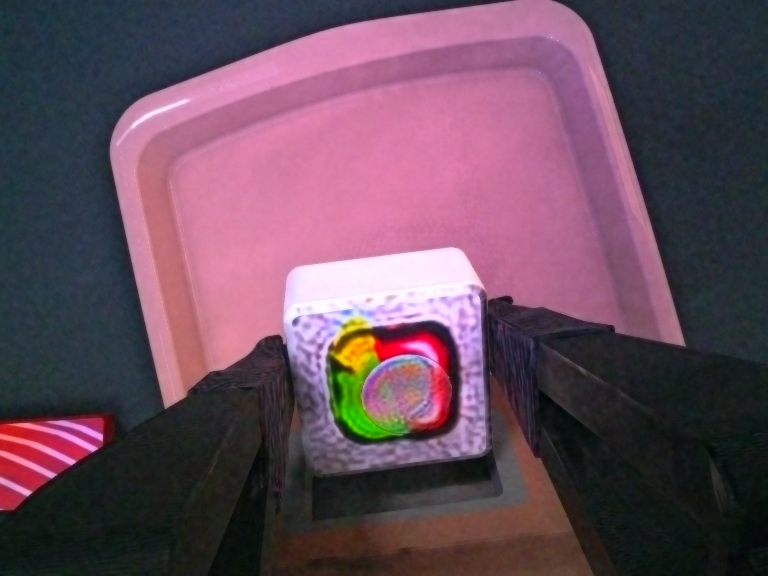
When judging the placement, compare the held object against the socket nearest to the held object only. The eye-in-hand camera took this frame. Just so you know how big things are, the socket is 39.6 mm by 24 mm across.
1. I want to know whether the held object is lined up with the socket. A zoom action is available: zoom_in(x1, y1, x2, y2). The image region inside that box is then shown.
zoom_in(220, 236, 560, 576)
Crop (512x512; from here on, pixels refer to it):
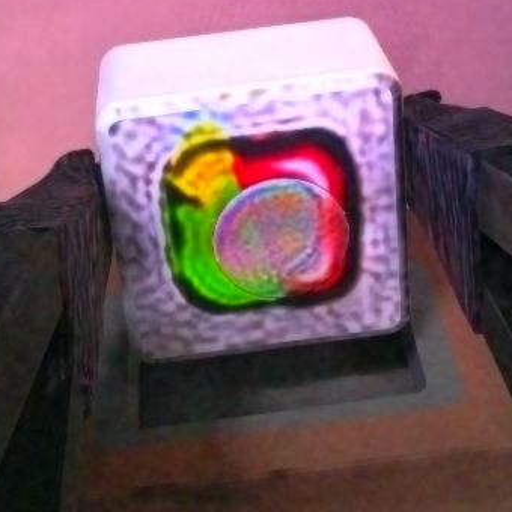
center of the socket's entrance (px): x=270, y=346
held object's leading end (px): x=266, y=311
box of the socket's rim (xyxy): [127, 272, 429, 430]
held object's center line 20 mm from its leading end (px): x=253, y=182
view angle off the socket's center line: 46°
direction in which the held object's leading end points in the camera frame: [0.09, 0.93, 0.36]
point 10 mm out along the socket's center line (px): x=264, y=291
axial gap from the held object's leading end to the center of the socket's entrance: 3.4 mm
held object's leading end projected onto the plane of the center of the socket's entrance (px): x=268, y=329
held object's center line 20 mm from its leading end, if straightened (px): x=253, y=196

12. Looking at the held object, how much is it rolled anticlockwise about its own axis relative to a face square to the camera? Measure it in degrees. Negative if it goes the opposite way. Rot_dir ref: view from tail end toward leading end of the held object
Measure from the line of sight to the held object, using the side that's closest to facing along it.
3

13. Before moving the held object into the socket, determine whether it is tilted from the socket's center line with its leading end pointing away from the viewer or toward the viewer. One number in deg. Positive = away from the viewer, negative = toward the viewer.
-10

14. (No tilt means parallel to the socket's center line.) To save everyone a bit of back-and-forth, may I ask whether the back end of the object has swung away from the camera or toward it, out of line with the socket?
Away

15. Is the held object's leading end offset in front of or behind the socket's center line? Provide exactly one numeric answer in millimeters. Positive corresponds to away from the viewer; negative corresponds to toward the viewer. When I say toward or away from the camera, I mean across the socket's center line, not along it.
3.5

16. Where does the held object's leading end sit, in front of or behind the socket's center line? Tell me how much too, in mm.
behind, 3.5 mm

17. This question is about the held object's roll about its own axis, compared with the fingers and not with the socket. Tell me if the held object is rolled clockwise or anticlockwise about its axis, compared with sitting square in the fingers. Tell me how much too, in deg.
0°

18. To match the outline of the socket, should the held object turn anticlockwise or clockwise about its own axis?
clockwise

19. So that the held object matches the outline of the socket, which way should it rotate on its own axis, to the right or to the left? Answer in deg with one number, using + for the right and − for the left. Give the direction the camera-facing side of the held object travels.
-2
